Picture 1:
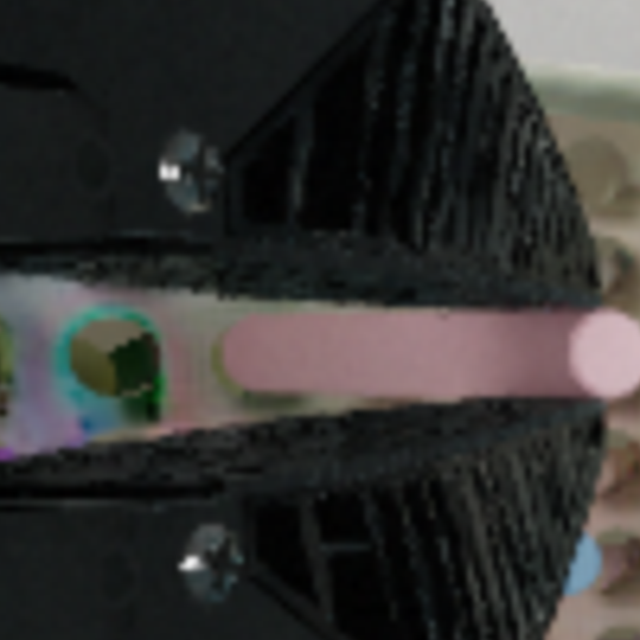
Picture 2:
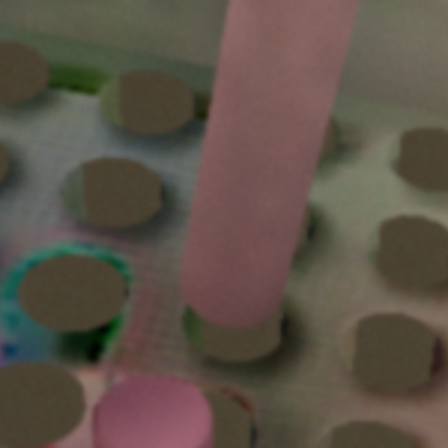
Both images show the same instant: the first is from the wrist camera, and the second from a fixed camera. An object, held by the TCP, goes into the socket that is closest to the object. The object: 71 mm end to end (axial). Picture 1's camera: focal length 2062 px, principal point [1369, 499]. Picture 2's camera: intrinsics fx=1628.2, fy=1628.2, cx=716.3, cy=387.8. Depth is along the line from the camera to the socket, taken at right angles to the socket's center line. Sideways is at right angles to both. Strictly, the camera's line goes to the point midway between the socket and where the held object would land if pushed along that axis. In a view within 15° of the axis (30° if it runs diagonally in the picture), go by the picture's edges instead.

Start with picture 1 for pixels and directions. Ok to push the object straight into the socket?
Not yet. Tilt the object's back end 9° toward the top of the picture and 4° toward the viewer, pivoting on its leading end. Then slide it straight in.
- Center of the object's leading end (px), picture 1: [262, 354]
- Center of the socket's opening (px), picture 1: [253, 360]
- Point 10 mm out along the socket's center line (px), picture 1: [280, 349]
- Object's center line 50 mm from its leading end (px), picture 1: [494, 354]
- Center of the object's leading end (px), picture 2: [231, 284]
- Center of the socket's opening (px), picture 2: [235, 322]
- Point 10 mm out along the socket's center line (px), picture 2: [236, 244]
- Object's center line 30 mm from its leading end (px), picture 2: [283, 52]
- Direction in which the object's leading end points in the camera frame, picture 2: [-0.36, 0.49, 0.79]
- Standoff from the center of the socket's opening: 4.8 mm
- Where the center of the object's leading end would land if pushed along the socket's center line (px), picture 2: [231, 320]
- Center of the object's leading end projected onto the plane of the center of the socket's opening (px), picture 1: [250, 359]
